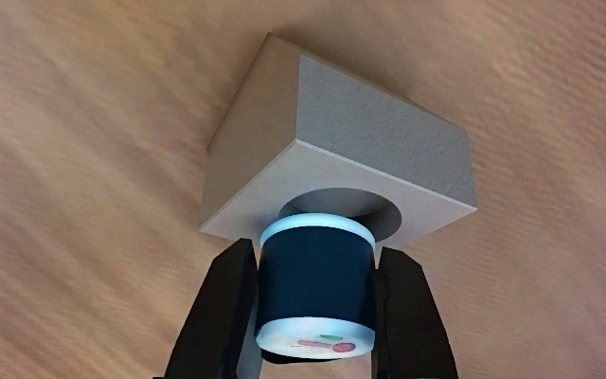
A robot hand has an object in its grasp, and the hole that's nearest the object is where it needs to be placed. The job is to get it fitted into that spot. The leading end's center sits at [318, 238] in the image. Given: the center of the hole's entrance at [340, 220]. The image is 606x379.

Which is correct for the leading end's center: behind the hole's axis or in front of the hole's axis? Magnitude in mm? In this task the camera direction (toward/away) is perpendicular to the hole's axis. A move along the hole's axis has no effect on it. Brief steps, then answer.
Leading end at [318, 238], hole at [340, 220]
Gap along the axis ≈ 2.6 mm
Pushed straight in, it lands at [318, 230]
Its miss has a component of 9.9 px away from the viewer
Scale that way ≈ 1.57 px/mm
Offset = 9.9 / 1.57 = 6.3 mm
Answer: Behind, 6.3 mm
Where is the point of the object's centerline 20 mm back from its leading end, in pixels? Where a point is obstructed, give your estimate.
[316, 308]
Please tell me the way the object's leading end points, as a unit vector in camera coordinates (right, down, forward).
[0.04, -0.87, 0.49]
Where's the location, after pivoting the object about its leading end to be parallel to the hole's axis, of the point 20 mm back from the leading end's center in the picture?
[316, 308]
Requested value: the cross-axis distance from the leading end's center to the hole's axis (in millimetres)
8.7 mm
